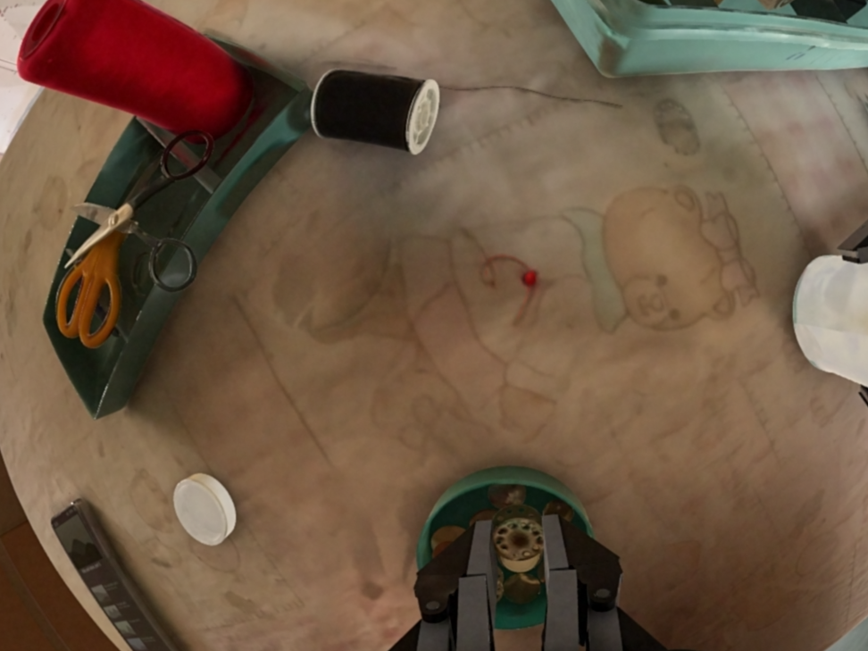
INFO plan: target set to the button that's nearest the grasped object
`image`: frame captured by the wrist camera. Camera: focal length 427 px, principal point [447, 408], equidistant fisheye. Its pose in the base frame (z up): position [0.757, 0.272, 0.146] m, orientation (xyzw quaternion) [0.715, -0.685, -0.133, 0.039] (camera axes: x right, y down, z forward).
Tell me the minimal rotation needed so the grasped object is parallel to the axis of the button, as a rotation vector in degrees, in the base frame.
[-1, 5, 0]
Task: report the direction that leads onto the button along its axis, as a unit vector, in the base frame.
[0.00, 0.00, -1.00]
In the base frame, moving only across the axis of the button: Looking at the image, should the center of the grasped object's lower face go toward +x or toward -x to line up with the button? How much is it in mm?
-x, 0.9 mm
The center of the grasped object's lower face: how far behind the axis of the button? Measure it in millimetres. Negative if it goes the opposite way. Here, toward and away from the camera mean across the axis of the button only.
-0.5
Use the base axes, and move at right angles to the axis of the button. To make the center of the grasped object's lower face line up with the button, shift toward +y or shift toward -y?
+y
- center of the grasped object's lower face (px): [517, 525]
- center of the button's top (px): [506, 494]
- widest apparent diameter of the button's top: 38 px
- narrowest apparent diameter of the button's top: 34 px
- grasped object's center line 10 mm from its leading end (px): [517, 539]
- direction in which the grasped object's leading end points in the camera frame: [0.12, -0.33, 0.94]
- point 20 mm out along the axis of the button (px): [506, 514]
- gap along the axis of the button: 29.9 mm
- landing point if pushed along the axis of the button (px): [516, 493]
